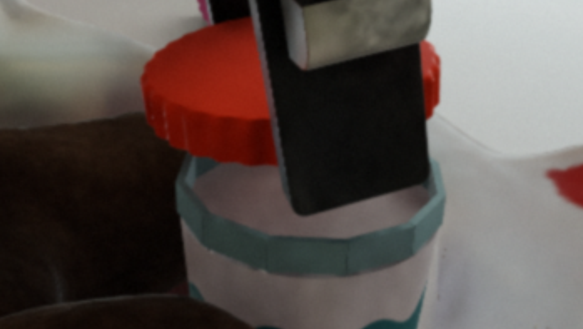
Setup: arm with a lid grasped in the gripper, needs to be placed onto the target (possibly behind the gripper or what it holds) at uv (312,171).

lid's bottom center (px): [293, 98]
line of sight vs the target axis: 62°
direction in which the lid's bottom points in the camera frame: [0.04, 0.89, 0.46]
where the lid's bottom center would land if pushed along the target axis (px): [291, 142]
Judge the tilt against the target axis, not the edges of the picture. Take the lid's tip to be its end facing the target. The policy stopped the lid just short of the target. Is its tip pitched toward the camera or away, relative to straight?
Its tip is pitched away from the camera.
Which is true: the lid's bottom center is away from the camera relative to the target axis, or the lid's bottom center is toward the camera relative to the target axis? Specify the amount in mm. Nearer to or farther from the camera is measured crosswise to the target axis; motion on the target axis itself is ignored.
away, 11.1 mm
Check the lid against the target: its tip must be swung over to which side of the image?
Left
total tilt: 6°
